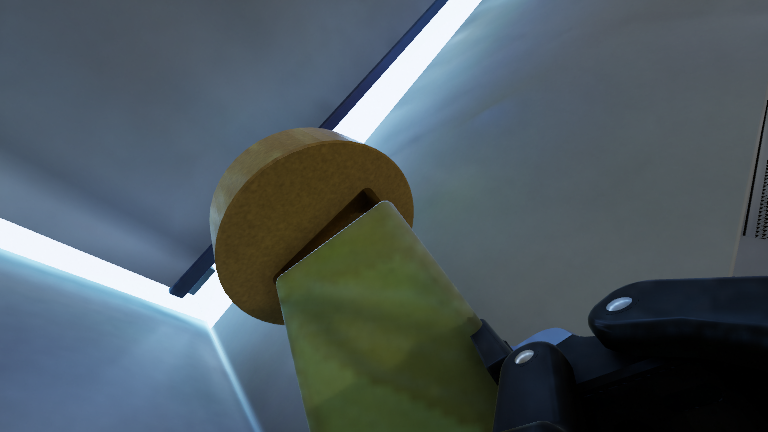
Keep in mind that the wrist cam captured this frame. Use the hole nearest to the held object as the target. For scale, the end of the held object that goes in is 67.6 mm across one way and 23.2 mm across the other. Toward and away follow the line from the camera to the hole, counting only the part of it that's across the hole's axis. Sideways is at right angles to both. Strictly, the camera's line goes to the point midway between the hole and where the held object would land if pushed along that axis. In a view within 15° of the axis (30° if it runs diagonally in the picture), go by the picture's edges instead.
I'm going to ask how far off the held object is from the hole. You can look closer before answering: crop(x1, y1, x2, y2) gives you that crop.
crop(100, 22, 510, 432)
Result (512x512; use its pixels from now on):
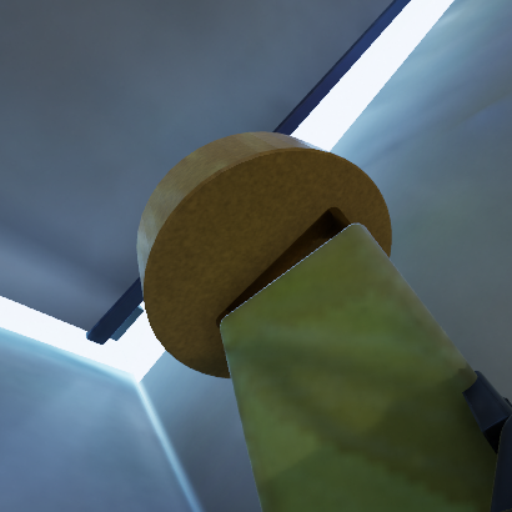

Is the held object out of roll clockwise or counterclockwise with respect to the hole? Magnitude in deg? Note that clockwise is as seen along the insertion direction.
Counterclockwise, 0.1 deg

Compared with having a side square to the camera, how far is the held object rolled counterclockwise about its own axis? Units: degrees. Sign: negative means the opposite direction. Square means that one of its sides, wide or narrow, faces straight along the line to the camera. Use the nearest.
16.6

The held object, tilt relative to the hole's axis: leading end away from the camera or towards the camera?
Towards

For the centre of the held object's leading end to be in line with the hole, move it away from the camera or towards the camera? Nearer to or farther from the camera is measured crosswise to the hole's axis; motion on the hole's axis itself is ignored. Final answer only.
Away

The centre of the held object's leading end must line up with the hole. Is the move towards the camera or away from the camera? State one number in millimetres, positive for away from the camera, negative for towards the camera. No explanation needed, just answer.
5

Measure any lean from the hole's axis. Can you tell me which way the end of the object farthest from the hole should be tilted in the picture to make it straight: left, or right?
Right

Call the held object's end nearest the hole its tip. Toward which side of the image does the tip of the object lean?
Right
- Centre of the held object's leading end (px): (299, 280)
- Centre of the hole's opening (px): (292, 276)
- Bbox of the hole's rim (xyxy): [210, 202, 361, 347]
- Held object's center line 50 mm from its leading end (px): (354, 394)
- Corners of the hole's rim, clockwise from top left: (210, 323), (334, 202), (361, 237), (253, 347)
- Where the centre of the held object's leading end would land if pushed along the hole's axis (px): (289, 268)
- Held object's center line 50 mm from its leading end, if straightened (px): (371, 364)
